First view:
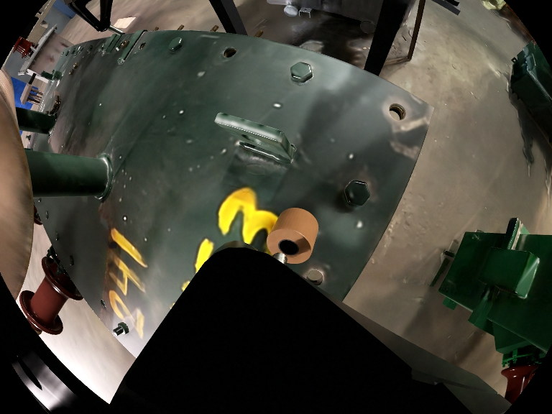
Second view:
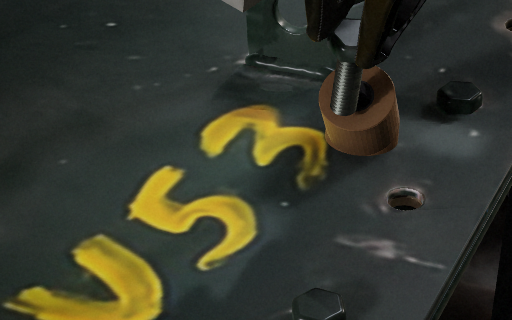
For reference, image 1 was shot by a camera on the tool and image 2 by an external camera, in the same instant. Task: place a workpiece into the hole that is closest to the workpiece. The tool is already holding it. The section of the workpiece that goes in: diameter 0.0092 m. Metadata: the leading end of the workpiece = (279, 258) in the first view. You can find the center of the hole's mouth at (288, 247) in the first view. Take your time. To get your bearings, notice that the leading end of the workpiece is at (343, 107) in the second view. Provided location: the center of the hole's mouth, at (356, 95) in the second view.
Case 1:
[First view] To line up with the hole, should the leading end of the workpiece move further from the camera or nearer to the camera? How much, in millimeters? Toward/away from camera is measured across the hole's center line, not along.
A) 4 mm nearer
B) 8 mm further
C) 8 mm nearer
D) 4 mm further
C

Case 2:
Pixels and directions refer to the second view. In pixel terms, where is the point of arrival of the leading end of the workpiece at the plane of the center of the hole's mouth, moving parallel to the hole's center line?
(344, 113)

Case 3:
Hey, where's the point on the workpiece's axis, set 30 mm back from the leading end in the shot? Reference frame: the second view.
(353, 45)

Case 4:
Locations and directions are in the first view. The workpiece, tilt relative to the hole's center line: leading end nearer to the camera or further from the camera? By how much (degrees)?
further, 20°

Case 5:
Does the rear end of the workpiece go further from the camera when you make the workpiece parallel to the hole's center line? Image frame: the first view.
yes

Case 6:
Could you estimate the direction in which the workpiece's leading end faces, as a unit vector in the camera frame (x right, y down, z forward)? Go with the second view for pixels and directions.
[-0.06, 0.65, 0.76]

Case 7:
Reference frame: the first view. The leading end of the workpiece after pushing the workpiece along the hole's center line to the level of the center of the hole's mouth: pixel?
(281, 254)

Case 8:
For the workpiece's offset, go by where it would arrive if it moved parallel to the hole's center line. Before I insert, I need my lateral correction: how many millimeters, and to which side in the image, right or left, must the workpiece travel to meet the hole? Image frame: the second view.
6 mm, right

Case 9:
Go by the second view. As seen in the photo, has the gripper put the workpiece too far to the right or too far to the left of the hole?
It has put it too far to the left.

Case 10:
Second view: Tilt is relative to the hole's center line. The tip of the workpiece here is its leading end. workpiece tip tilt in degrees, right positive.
-16

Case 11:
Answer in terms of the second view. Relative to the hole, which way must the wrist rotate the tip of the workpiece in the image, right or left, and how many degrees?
Right, 16 degrees
